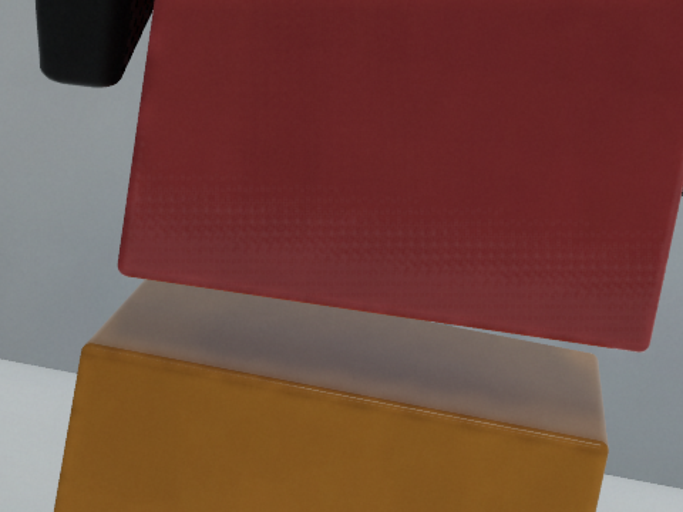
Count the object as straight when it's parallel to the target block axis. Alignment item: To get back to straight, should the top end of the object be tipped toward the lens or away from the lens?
The top end should be tipped 7° away from the lens.
